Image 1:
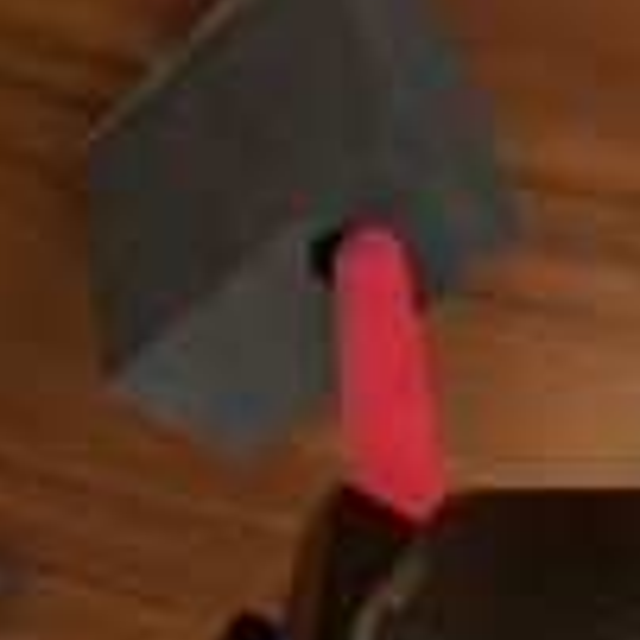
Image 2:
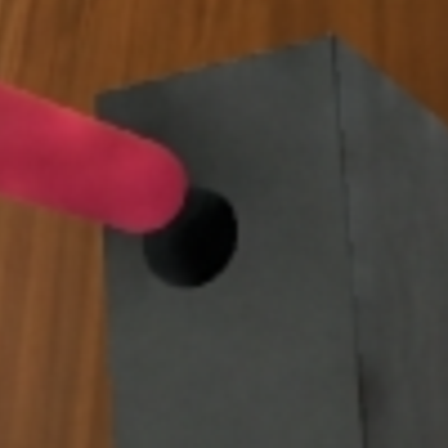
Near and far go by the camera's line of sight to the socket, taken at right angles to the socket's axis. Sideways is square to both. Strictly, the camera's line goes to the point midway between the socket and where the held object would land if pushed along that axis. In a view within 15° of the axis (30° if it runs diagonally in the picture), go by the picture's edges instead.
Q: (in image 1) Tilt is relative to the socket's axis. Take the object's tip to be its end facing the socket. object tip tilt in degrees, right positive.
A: 4

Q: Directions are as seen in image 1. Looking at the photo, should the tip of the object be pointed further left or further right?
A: It should be pointed further left.

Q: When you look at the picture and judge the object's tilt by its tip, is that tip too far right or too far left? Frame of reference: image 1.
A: The tip is too far right.

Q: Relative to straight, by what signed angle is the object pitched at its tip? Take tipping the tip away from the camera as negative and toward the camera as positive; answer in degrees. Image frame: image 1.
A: -12°

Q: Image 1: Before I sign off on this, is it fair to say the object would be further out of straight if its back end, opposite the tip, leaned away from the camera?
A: No

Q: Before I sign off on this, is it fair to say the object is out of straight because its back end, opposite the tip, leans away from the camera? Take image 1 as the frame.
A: No

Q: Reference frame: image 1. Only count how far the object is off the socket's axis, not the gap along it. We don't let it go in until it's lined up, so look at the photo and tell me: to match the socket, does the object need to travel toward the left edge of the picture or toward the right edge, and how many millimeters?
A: Toward the left edge, 3 mm

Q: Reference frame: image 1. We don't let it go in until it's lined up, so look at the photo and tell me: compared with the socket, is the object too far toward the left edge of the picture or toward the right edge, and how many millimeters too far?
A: Toward the right edge, 3 mm

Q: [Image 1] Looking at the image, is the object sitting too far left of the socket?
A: No

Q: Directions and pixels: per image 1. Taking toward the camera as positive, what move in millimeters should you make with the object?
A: -3 mm

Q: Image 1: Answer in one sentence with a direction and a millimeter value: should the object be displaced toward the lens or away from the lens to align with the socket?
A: It should be displaced 3 mm away from the lens.
